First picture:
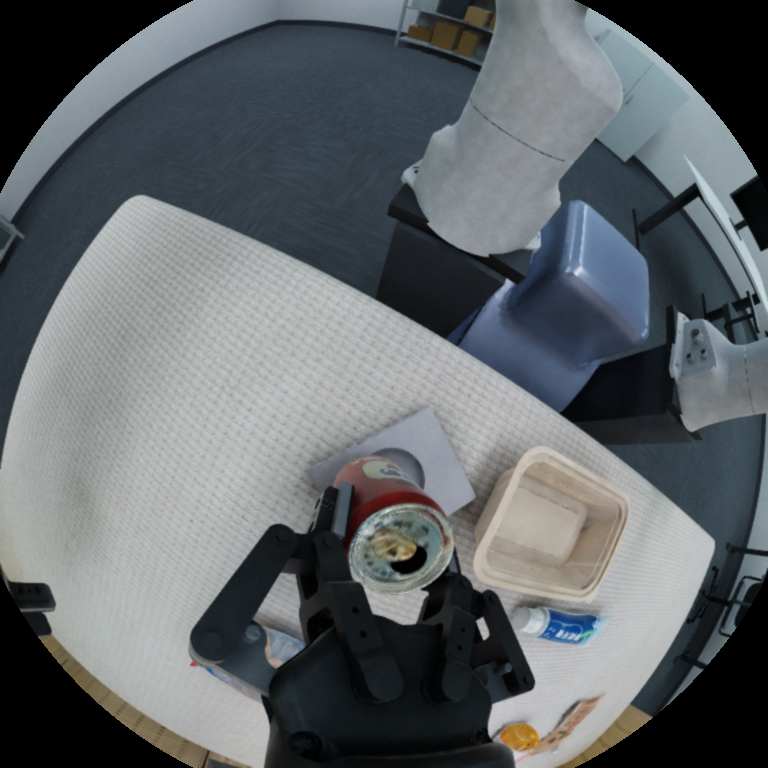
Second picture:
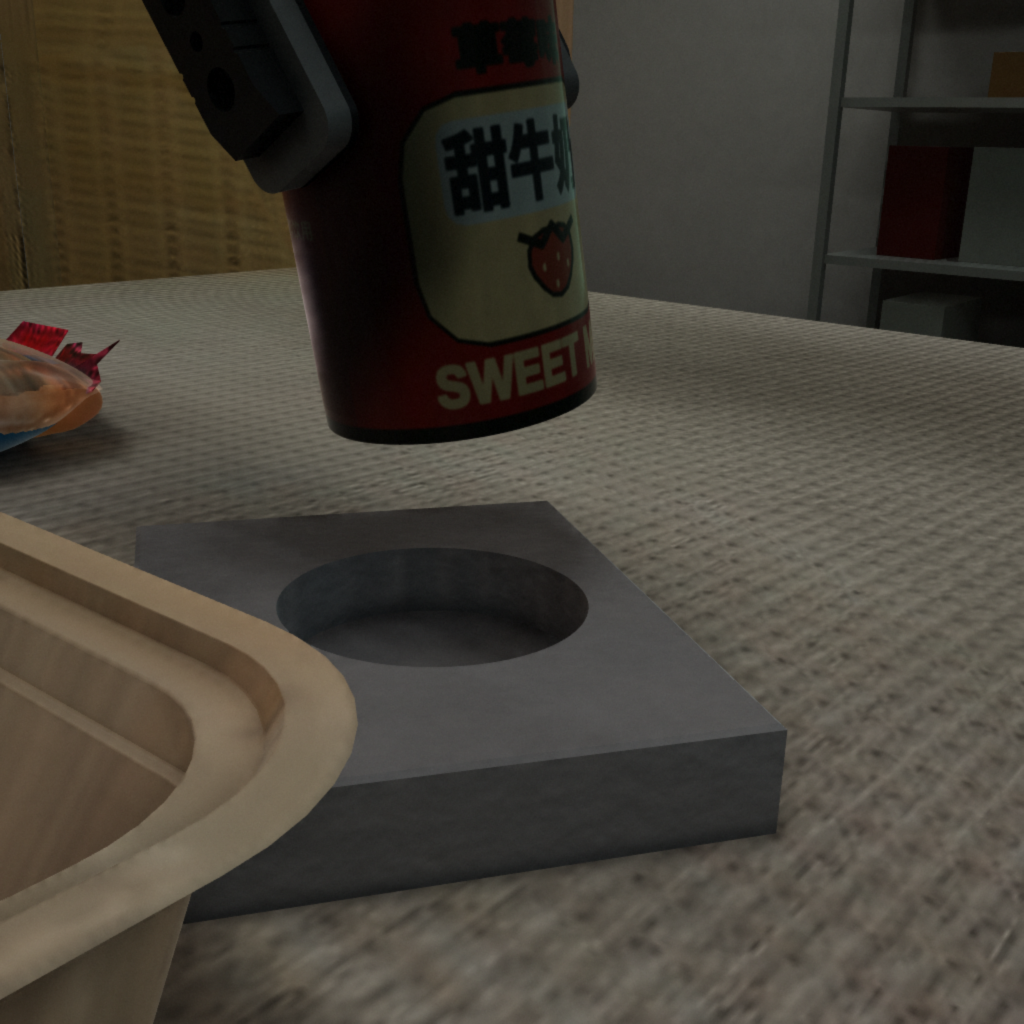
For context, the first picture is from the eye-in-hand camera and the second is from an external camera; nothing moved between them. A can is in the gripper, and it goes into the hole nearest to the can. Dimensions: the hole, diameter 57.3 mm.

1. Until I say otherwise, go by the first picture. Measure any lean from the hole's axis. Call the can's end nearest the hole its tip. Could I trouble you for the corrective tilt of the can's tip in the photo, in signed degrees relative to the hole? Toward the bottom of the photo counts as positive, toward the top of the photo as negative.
+8°
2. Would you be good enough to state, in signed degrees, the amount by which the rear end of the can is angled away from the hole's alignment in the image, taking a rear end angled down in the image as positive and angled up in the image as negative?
+8°
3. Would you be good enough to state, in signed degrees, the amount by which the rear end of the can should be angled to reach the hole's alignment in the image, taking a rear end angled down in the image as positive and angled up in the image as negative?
-8°
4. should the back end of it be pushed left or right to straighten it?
left
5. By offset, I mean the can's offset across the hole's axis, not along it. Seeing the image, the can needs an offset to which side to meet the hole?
The right
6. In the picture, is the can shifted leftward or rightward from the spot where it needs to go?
It's shifted leftward.
